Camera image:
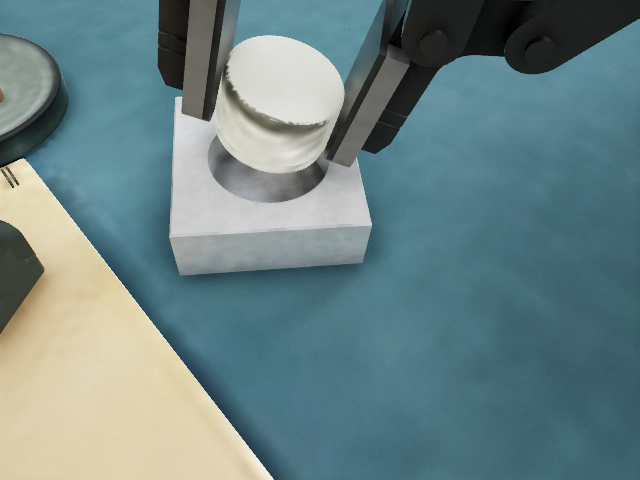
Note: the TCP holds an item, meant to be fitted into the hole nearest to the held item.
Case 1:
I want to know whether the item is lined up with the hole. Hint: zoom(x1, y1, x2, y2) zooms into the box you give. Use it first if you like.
zoom(120, 0, 360, 240)
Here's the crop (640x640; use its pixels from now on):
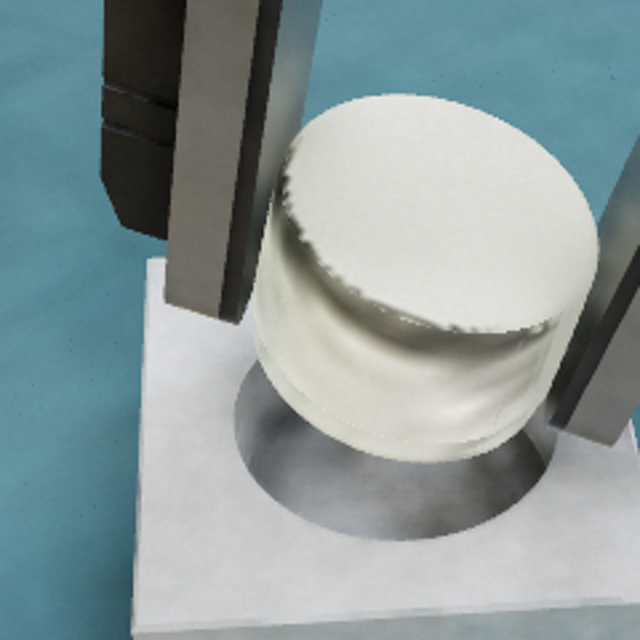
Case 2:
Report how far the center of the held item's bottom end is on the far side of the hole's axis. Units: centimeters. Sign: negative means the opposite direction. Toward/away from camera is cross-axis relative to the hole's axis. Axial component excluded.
0.4
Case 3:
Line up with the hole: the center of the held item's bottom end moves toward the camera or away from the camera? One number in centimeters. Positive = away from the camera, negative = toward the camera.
-0.4
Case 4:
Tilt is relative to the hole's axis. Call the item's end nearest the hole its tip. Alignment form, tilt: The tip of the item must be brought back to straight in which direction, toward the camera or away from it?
The tip must be brought back 5° toward the camera.
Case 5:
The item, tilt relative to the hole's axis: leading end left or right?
left
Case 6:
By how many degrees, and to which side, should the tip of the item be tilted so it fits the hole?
12° to the right
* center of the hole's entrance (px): [397, 415]
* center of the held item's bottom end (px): [402, 344]
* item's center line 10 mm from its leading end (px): [423, 274]
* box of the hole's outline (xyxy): [233, 304, 558, 540]
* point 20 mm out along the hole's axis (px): [396, 261]
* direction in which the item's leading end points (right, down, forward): [-0.28, 0.49, 0.83]
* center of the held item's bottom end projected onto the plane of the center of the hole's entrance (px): [402, 387]
